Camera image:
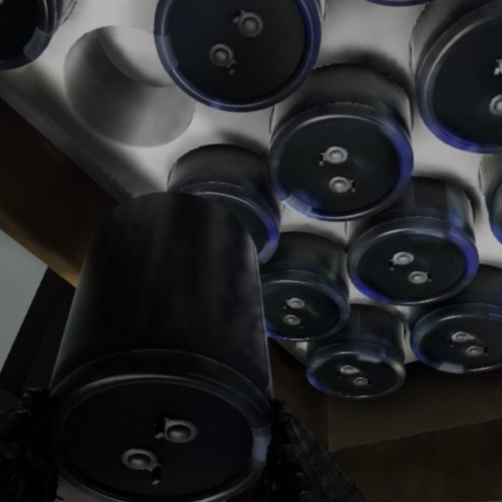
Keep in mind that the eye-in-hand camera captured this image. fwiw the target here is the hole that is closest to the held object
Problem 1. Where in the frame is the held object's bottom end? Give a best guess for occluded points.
[172, 262]
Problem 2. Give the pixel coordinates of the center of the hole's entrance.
[128, 92]
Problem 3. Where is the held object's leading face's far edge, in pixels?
[149, 321]
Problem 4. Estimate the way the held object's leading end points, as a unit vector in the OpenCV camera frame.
[0.01, -0.62, 0.78]
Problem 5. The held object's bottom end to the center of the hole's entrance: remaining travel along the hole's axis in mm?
59.9 mm
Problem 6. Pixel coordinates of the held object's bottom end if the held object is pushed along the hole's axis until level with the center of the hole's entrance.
[214, 109]
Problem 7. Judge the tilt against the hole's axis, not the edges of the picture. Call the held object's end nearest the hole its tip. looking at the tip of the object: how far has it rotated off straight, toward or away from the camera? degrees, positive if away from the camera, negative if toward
+15°
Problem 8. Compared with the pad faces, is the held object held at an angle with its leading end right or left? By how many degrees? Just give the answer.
1° left
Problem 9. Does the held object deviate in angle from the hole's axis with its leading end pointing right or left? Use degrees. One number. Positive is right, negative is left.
-5
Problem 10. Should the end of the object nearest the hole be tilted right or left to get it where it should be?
right
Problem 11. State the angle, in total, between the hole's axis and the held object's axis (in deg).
15
